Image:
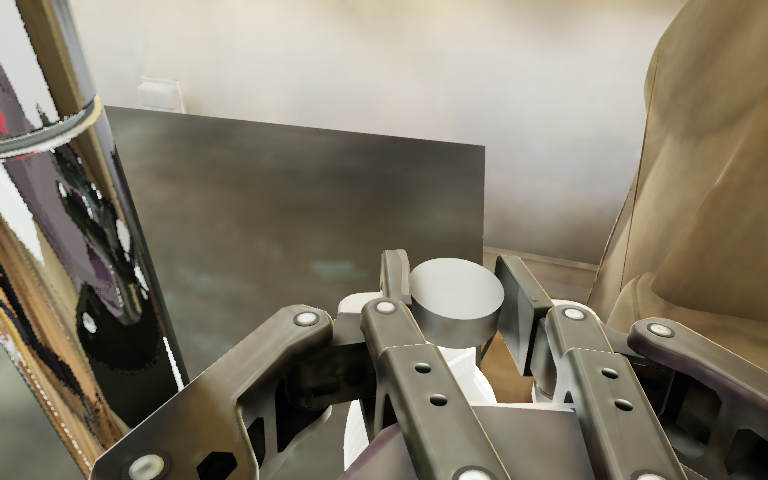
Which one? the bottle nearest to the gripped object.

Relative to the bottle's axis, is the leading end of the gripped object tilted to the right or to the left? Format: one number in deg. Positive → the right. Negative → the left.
-1

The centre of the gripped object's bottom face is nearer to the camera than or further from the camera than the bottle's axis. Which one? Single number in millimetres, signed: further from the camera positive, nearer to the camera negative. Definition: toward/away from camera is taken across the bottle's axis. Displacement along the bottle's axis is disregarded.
+7.0

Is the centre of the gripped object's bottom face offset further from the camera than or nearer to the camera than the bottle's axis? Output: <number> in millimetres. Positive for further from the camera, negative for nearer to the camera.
+7.0

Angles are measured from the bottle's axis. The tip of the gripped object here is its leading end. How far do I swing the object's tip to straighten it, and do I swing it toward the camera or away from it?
4°, away from the camera

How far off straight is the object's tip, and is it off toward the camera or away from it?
4°, toward the camera

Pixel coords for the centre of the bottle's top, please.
[437, 334]

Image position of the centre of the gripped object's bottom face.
[450, 315]

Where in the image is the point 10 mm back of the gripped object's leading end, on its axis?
[454, 291]

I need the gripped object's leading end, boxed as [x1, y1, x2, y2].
[404, 286, 496, 349]

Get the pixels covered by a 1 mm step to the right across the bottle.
3.2

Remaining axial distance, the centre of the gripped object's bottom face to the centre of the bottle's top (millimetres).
2.4 mm

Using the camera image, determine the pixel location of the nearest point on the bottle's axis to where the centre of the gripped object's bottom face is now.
[438, 329]

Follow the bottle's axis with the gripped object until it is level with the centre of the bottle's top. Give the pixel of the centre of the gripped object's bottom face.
[449, 320]

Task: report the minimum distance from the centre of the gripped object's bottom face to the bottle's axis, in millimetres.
7.6 mm
